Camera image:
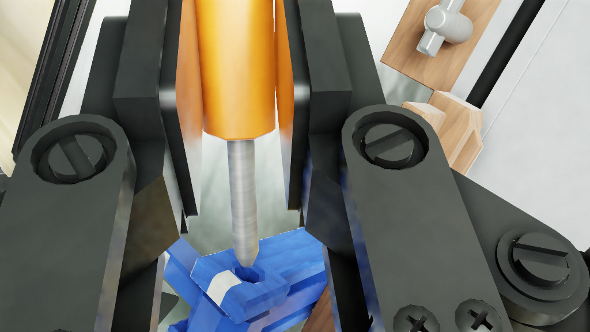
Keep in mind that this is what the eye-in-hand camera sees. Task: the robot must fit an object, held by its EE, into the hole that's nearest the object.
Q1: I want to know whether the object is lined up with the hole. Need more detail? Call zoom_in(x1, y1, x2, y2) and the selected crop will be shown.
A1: zoom_in(180, 140, 340, 300)
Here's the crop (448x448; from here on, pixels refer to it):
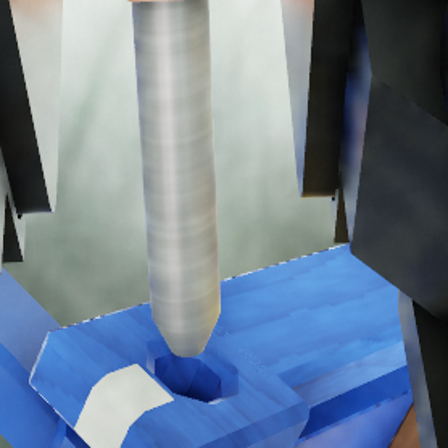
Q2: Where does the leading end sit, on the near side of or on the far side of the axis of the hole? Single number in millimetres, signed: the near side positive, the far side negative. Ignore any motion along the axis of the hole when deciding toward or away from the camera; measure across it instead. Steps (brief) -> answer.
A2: Leading end at [187, 349], hole at [192, 368]
Gap along the axis ≈ 3.6 mm
Pushed straight in, it lands at [172, 381]
Its miss has a component of 20.1 px to the near side
Scale that way ≈ 6.46 px/mm
Offset = 20.1 / 6.46 = 3.1 mm
Answer: +3.1
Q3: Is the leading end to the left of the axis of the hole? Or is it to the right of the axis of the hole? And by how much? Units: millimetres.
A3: 1.1 mm left
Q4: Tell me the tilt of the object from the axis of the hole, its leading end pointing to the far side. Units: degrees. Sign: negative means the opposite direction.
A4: +6
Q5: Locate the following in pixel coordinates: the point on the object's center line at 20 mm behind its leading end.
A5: [177, 146]
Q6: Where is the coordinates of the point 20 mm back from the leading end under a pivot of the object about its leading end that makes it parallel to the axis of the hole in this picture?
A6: [277, 161]
